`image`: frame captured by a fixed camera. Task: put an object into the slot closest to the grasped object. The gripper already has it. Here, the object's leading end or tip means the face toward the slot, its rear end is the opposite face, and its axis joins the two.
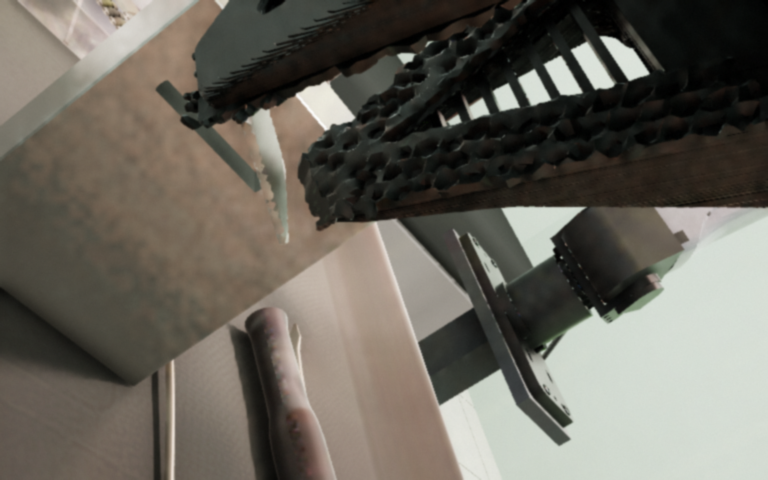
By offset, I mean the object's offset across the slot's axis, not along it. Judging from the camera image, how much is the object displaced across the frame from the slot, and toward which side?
9 mm toward the right
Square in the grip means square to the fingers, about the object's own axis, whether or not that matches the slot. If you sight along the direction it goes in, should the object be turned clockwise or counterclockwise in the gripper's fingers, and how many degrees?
Counterclockwise, 25 degrees
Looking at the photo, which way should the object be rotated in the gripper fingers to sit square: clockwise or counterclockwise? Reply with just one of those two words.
counterclockwise
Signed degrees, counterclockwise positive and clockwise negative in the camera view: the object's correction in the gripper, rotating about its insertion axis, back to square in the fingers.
25°
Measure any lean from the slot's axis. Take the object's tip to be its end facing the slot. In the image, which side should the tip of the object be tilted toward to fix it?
Right
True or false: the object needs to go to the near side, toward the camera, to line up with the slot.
False
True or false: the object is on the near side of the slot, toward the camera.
True
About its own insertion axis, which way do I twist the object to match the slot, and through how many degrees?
Counterclockwise, through 27 degrees.
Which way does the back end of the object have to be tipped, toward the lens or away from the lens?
Toward the lens
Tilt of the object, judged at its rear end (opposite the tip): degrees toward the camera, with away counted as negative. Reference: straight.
-16°
